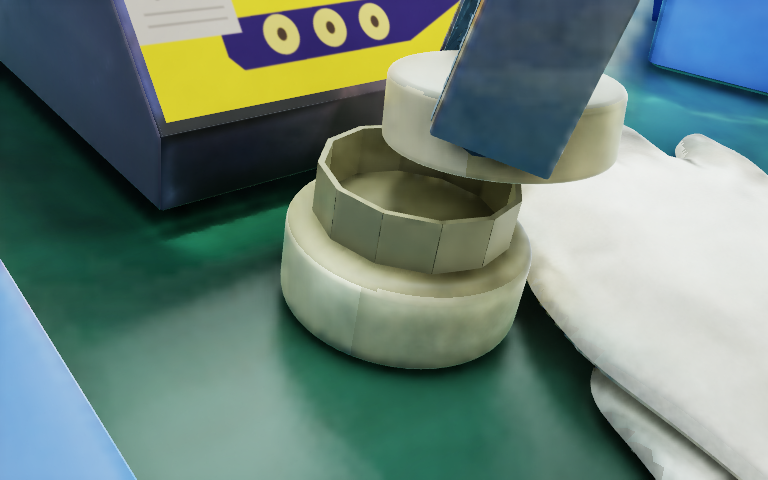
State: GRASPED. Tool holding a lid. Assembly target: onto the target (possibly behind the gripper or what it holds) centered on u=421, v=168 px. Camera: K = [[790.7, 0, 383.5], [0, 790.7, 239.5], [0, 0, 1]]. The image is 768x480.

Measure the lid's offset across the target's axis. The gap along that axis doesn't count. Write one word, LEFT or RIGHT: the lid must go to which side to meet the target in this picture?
LEFT
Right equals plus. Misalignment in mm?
15.2 mm
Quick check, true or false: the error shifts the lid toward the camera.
False
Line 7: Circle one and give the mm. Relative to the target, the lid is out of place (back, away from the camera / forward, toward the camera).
Back, away from the camera, 8.0 mm
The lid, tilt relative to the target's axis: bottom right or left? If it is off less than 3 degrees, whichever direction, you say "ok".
right
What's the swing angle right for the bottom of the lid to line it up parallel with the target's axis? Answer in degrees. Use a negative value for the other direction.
-6
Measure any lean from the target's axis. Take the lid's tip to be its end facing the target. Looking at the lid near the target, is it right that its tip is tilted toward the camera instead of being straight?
Yes
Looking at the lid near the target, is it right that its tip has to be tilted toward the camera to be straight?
No
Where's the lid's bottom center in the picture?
(497, 143)
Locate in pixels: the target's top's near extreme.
(406, 219)
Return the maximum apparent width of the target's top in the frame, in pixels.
205
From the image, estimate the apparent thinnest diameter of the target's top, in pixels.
93
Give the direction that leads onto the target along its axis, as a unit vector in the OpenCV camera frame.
[-0.15, 0.83, 0.53]
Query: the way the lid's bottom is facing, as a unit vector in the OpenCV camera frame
[-0.07, 0.90, 0.43]
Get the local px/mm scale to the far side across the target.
2.0
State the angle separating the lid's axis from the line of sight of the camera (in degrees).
72
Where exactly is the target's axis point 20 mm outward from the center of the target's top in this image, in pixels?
(438, 84)
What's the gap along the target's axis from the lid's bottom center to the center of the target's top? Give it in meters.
0.0061 m
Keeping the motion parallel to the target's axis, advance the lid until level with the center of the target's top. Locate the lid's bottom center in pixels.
(491, 167)
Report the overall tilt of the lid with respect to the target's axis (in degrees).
9
